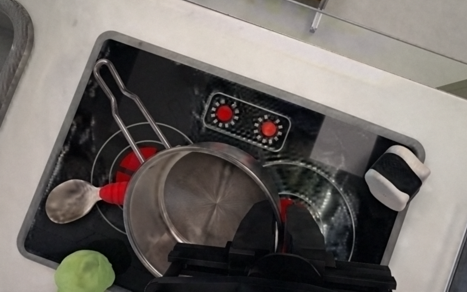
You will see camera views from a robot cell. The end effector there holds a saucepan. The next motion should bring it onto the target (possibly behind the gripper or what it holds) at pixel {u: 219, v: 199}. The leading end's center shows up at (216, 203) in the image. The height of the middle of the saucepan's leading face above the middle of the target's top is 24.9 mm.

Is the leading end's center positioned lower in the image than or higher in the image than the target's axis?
higher
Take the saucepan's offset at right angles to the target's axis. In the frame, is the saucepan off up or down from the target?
up
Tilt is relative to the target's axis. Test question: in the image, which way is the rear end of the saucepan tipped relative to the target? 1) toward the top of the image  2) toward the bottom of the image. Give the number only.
2
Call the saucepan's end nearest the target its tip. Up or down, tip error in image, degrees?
Up 16°
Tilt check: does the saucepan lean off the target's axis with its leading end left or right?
right
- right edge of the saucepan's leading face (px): (279, 208)
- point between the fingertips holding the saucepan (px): (280, 220)
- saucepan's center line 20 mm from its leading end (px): (206, 218)
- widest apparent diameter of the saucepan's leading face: 125 px
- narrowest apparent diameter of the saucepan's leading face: 109 px
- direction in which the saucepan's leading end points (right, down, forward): [0.19, -0.22, 0.96]
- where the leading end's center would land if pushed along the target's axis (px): (221, 196)
